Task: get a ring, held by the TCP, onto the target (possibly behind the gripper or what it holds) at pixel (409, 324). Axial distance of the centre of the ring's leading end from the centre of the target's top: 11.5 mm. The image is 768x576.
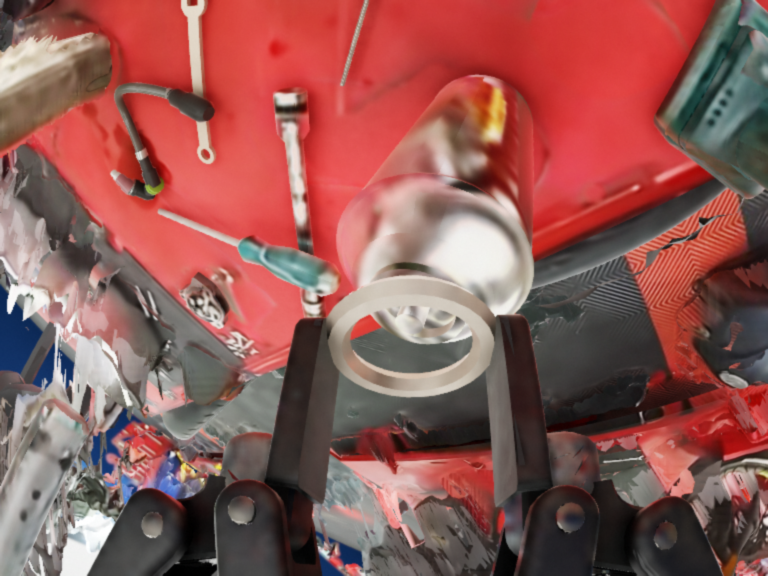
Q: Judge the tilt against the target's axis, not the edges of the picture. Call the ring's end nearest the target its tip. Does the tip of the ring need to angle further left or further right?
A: Further right

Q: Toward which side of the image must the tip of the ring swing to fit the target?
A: Right

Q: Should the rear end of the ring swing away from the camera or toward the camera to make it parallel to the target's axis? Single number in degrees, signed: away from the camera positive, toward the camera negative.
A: 4

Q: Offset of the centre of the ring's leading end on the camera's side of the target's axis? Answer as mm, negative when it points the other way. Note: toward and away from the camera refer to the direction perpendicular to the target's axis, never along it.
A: 10.3

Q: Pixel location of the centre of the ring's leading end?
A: (411, 335)

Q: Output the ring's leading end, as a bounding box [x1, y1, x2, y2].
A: [328, 272, 495, 381]

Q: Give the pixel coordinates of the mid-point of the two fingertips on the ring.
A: (411, 334)

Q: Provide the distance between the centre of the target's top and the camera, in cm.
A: 10.8 cm

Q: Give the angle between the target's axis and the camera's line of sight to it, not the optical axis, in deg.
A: 51°

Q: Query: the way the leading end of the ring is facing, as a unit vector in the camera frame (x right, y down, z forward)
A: [0.06, -0.68, 0.73]

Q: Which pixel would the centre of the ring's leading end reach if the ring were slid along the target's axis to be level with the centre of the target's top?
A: (423, 302)

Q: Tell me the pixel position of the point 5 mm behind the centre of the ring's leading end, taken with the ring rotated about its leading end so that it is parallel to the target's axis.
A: (405, 351)

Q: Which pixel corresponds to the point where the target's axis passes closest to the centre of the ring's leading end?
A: (396, 356)
